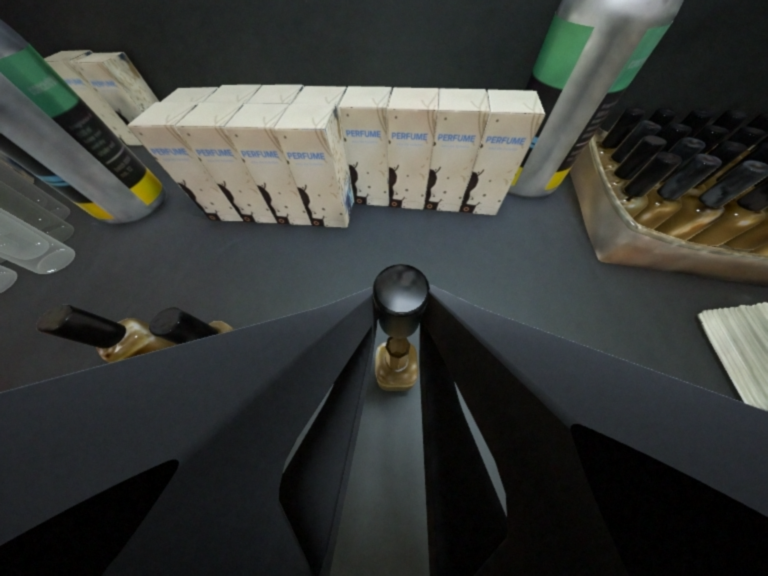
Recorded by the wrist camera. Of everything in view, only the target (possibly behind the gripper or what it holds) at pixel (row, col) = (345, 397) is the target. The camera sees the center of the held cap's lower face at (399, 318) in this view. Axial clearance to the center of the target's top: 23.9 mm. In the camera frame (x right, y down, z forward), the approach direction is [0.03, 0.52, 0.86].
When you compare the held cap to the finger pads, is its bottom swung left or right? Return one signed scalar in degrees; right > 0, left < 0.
0

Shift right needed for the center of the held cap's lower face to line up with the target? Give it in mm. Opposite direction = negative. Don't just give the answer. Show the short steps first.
Bottom at (399, 318), target at (397, 345)
Gap along the axis ≈ 23.9 mm
Pushed straight on, it lands at (397, 339)
Its miss has a component of 0.6 px left
Scale that way ≈ 2.12 px/mm
Offset = 0.6 / 2.12 = 0.3 mm
Final answer: 0.3

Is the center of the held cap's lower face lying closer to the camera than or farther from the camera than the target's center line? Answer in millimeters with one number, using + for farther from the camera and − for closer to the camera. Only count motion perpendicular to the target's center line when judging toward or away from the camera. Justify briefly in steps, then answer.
Bottom at (399, 318), target at (397, 345)
Gap along the axis ≈ 23.9 mm
Pushed straight on, it lands at (397, 339)
Its miss has a component of 6.8 px farther from the camera
Scale that way ≈ 2.07 px/mm
Offset = 6.8 / 2.07 = 3.3 mm
Final answer: 3.3

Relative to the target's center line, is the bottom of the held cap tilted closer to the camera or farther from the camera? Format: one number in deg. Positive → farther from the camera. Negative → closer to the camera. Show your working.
If it were straight, the held cap would be seen about 23° from end-on
It's seen about 16° from end-on
Its tail end leans 23 - 16 = 7° closer to the camera, so its bottom points farther from the camera
Final answer: 7
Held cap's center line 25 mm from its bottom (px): (400, 294)
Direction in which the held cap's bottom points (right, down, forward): [0.04, 0.41, 0.91]
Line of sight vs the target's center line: 17°
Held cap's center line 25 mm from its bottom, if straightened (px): (401, 284)
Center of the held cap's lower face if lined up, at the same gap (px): (399, 327)
